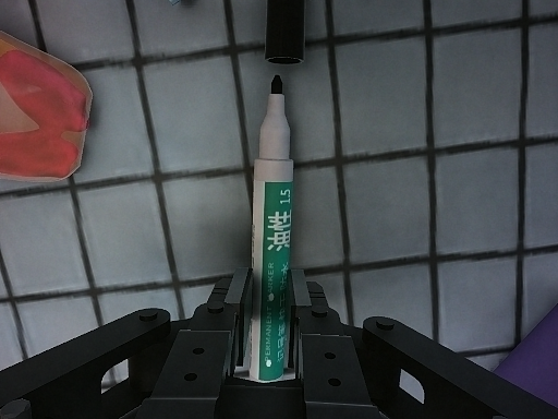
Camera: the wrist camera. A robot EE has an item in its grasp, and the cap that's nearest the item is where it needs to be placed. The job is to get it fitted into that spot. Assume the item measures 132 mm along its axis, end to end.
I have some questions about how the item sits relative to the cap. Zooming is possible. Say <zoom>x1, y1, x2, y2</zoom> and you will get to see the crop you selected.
<zoom>210, 50, 320, 160</zoom>
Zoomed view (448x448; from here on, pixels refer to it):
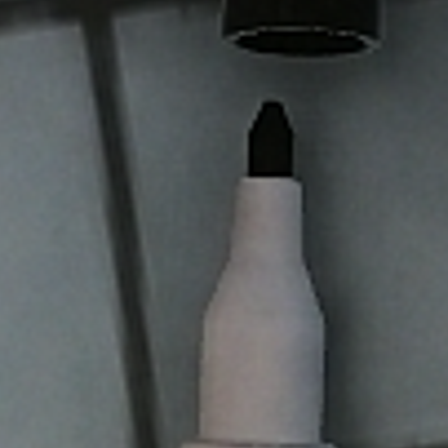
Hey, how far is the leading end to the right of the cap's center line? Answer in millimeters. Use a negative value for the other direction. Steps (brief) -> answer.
Leading end at (272, 101), cap at (301, 43)
Gap along the axis ≈ 5.5 mm
Pushed straight in, it lands at (274, 37)
Its miss has a component of 27.1 px to the left
Scale that way ≈ 10.83 px/mm
Offset = 27.1 / 10.83 = 2.5 mm
=> -2.5
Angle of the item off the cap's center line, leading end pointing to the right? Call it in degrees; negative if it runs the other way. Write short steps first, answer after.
Leading end at (272, 101)
20 mm back along its center line: (264, 322)
If it were straight, that would be at (266, 322)
The difference has a component of 1.9 px to the left
At about 10.55 px/mm, that's 1.9 / 10.55 = 0.2 mm
Its back end leans asin(0.2 / 20) = 1° that way, so its leading end points to the right
=> +1
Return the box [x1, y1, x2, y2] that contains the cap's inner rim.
[238, 30, 365, 55]
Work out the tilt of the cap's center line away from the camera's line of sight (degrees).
80
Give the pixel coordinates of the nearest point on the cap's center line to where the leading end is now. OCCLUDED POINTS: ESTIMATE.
(299, 106)
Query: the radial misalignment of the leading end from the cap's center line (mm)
3.4
